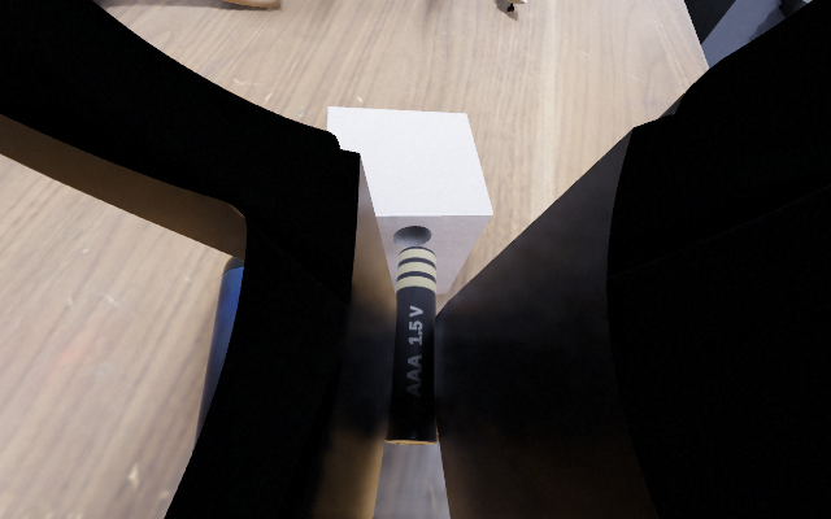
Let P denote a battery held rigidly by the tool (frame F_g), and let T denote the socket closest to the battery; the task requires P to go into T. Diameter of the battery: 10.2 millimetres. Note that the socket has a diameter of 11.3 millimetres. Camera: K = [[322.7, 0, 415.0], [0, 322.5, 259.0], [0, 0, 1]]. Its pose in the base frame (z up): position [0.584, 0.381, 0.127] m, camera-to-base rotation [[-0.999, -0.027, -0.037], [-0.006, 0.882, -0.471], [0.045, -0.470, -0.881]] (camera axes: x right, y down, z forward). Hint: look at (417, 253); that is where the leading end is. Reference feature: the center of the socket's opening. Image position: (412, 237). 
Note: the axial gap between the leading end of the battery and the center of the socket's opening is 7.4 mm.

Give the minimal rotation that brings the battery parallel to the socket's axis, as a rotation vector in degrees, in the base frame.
[-6, -1, 8]
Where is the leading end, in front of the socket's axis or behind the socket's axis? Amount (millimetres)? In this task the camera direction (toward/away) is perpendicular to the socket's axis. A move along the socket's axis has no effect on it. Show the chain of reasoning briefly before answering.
Leading end at (417, 253), socket at (412, 237)
Gap along the axis ≈ 7.4 mm
Pushed straight in, it lands at (414, 230)
Its miss has a component of 5.9 px toward the viewer
Scale that way ≈ 1.88 px/mm
Offset = 5.9 / 1.88 = 3.1 mm
Final answer: 3.1 mm in front
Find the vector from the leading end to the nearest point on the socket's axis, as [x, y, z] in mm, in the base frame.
[0.4, 0.0, -3.2]
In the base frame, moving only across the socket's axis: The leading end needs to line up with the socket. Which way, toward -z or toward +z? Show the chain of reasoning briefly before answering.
Move to the right ≈ -0.8 mm, along [-0.99, -0.11, 0.11]
Move away from the viewer ≈ 3.2 mm, along [-0.10, -0.01, -0.99]
z: -0.8 × 0.11 + 3.2 × -0.99 = -3.3 mm
Final answer: -z
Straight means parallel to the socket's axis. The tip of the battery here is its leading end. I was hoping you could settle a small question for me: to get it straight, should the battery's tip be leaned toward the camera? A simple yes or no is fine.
Yes
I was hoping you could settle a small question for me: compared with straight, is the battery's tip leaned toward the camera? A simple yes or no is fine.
No
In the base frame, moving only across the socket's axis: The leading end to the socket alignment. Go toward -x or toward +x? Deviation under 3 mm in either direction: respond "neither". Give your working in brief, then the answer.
Move to the right ≈ -0.8 mm, along [-0.99, -0.11, 0.11]
Move away from the viewer ≈ 3.2 mm, along [-0.10, -0.01, -0.99]
x: -0.8 × -0.99 + 3.2 × -0.1 = 0.5 mm
Final answer: neither
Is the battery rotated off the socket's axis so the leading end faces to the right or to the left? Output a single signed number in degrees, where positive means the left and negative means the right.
-8
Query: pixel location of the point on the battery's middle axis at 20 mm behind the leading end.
(414, 323)
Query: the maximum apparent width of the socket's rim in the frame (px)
39
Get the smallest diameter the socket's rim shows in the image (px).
21
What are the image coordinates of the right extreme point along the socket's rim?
(431, 234)
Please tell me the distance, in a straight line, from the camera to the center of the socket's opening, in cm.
9.3 cm
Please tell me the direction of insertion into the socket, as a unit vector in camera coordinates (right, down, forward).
[-0.11, -0.88, 0.46]
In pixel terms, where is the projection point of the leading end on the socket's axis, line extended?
(415, 259)
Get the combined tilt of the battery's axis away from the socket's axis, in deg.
10
